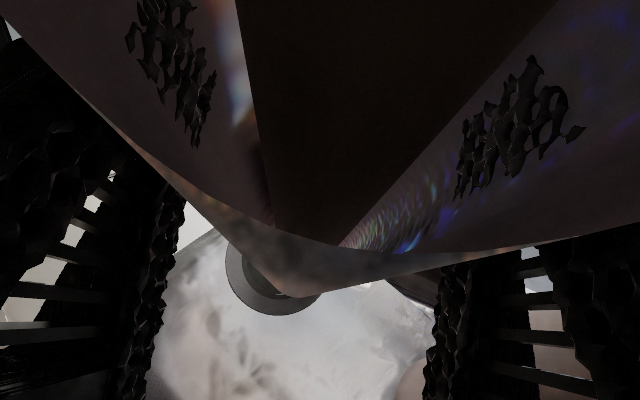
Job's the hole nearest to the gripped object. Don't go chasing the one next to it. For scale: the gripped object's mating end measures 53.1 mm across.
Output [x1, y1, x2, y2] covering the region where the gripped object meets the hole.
[220, 150, 420, 350]
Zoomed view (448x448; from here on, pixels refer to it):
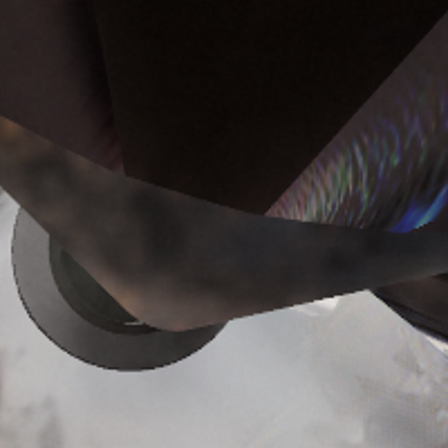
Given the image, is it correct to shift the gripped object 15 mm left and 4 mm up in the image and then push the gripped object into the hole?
No. Tilt the gripped object's rear end 6 degrees right, pivoting on its leading end. Then make that move, and guide it straight in.
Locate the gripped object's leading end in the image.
[177, 255]
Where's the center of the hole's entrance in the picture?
[136, 244]
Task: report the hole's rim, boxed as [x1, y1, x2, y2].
[59, 169, 210, 323]
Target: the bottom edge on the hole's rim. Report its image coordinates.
[133, 324]
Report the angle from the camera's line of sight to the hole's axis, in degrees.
7
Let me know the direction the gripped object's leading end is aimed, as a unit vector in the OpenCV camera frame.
[-0.09, 0.29, 0.95]
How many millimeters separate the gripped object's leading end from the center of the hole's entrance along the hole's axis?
Unclear when looking along the axis: about 0 to 26 mm. A side view would help.
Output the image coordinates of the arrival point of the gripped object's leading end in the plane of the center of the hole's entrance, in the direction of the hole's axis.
[176, 255]
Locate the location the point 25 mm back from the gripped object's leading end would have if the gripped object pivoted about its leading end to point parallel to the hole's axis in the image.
[187, 250]
